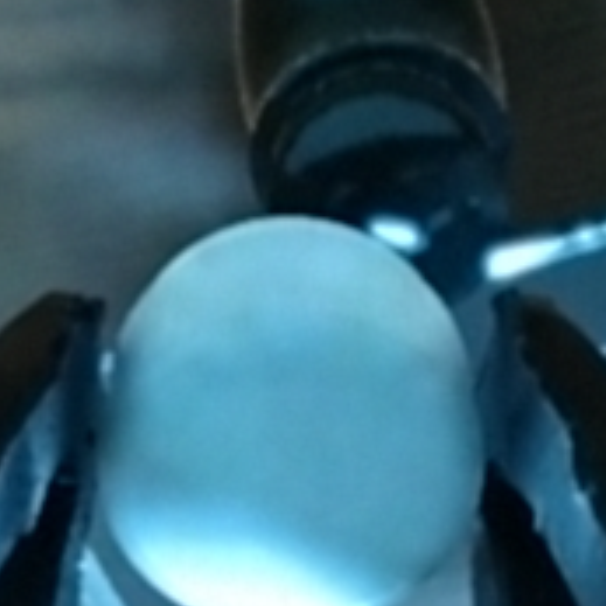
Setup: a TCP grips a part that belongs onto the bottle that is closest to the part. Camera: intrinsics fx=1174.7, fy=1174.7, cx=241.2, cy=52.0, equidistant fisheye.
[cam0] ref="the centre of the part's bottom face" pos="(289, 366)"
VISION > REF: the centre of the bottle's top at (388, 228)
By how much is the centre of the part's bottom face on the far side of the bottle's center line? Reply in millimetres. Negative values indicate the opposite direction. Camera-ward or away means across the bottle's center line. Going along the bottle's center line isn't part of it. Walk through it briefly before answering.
Leading end at (289, 366), bottle at (388, 228)
Gap along the axis ≈ 15.8 mm
Pushed straight on, it lands at (292, 274)
Its miss has a component of 43.3 px farther from the camera
Scale that way ≈ 8.51 px/mm
Offset = 43.3 / 8.51 = 5.1 mm
Answer: 5.1
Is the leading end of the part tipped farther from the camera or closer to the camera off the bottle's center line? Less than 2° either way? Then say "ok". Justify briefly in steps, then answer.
If it were straight, the part would be seen about 36° from end-on
It's seen about 26° from end-on
Its back end leans 36 - 26 = 10° closer to the camera, so its leading end points farther from the camera
Answer: Farther
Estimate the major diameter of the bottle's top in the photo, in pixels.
242
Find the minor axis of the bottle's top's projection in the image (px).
207
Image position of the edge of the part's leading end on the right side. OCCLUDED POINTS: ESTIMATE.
(448, 357)
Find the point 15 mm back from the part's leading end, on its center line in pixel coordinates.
(290, 449)
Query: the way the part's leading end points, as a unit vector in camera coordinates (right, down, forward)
[0.03, -0.19, 0.98]
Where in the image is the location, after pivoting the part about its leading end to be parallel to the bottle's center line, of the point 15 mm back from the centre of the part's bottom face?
(284, 475)
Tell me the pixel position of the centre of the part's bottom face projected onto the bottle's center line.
(397, 316)
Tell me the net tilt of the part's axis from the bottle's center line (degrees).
10
